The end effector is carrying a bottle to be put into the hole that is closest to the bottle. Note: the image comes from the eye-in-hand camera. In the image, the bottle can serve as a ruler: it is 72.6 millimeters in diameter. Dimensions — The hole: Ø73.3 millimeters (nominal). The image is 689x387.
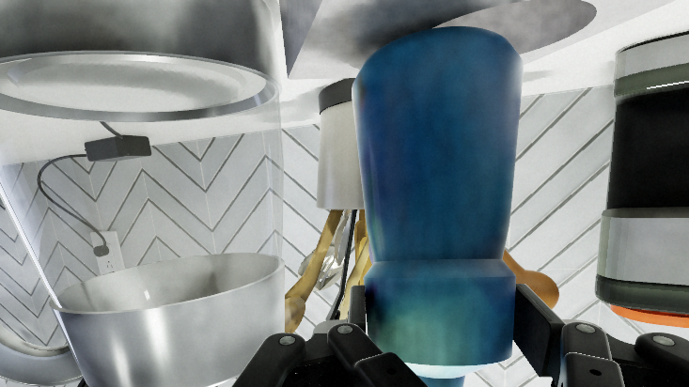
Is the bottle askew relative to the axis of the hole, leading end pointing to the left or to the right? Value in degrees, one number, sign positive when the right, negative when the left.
-0.8
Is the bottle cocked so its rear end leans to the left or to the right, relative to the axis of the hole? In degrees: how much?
0.8 degrees right
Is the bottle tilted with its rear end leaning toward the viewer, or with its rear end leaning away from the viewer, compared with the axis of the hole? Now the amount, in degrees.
14.9 degrees toward
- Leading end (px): [432, 75]
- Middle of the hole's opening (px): [492, 39]
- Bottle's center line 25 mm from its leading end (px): [433, 131]
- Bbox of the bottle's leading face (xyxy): [356, 24, 517, 109]
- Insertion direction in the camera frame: [-0.09, -0.97, -0.24]
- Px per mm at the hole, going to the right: 2.6
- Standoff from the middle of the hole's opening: 11.2 mm
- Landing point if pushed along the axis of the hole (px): [431, 47]
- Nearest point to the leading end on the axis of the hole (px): [492, 68]
